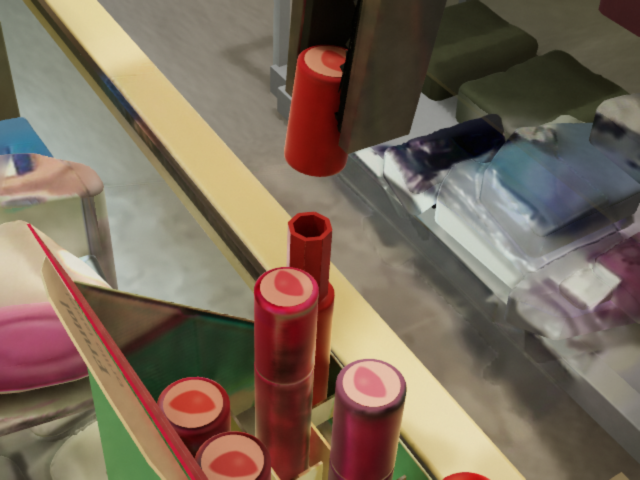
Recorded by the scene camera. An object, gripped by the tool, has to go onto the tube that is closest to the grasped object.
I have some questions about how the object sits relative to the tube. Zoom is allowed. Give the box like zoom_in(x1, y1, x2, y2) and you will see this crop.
zoom_in(240, 10, 500, 270)
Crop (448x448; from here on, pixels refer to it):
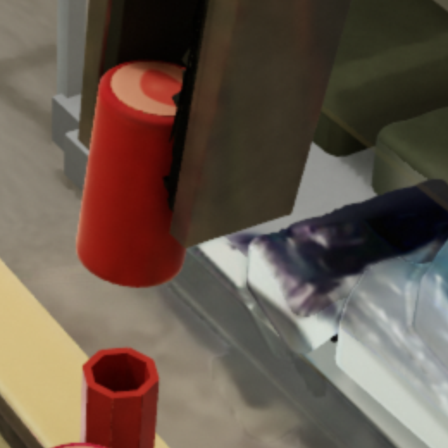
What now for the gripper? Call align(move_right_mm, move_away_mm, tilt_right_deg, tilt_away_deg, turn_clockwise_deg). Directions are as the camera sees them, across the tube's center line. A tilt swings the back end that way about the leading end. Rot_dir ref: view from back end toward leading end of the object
align(-0.5, 0.4, -6, 0, 0)
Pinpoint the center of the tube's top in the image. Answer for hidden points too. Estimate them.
(120, 372)
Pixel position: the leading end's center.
(129, 254)
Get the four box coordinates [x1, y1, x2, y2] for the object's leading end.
[75, 221, 183, 289]
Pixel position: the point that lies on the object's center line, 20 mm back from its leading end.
(148, 147)
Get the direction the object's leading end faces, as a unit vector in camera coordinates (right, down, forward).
[-0.14, 0.73, 0.67]
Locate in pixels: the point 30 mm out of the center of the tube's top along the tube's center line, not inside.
(127, 226)
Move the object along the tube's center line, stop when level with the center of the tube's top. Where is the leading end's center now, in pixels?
(123, 374)
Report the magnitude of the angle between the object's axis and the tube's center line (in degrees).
5.8
